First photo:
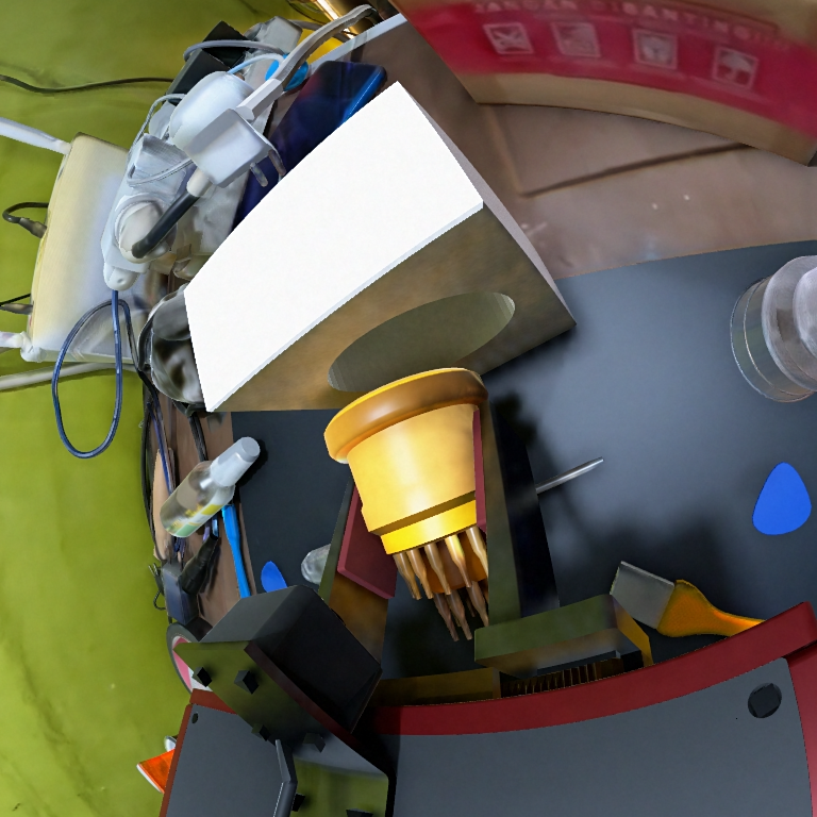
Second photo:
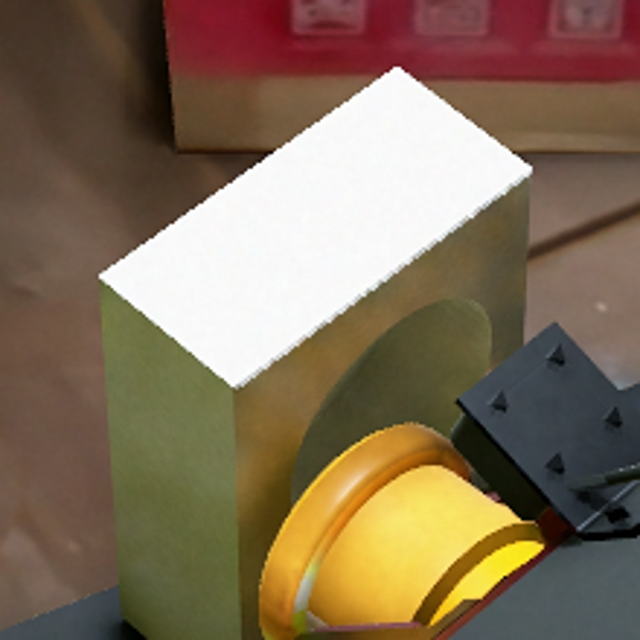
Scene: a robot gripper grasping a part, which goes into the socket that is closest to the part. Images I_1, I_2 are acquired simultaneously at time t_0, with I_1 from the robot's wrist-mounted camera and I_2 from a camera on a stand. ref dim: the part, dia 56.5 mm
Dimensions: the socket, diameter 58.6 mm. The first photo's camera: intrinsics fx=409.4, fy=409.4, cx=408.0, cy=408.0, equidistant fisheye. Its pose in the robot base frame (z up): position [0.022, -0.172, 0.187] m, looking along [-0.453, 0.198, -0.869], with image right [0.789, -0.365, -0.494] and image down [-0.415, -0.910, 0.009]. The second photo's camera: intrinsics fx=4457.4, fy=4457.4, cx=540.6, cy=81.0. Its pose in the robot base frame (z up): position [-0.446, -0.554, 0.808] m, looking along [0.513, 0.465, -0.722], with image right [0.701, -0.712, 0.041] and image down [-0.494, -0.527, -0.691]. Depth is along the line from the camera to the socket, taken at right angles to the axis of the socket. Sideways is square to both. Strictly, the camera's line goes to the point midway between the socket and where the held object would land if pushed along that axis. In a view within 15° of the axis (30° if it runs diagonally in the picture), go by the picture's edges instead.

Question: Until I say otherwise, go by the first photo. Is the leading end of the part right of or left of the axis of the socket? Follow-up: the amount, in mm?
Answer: Left, 13 mm

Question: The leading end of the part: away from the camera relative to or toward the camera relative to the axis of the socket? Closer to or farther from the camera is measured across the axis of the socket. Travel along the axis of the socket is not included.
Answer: Away

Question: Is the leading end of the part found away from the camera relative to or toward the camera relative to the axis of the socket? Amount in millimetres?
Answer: Away, 22 mm

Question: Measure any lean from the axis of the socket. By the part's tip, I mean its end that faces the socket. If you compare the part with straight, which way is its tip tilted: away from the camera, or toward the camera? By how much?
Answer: Away from the camera, 4 degrees

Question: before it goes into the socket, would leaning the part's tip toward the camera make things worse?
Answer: no

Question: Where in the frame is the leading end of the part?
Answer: (401, 406)

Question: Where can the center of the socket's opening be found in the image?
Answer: (423, 348)

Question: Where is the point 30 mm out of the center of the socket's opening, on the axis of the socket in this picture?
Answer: (463, 443)

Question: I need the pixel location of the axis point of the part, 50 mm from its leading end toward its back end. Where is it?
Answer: (456, 545)

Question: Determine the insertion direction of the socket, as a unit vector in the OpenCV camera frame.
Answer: [-0.36, -0.91, 0.20]

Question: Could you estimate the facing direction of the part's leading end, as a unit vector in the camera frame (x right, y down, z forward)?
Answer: [-0.35, -0.90, 0.26]

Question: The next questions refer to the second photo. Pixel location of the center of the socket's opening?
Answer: (392, 414)

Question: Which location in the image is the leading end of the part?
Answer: (348, 535)

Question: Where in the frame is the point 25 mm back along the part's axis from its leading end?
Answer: (434, 598)

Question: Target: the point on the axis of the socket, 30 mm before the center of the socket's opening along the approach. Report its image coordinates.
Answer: (493, 496)

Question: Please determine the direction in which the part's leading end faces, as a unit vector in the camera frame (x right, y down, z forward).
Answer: [-0.73, -0.47, 0.49]

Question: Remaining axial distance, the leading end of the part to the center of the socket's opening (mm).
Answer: 9 mm

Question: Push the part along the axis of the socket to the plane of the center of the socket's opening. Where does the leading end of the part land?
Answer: (319, 510)

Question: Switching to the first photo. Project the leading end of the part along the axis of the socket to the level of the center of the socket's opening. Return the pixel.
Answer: (392, 382)
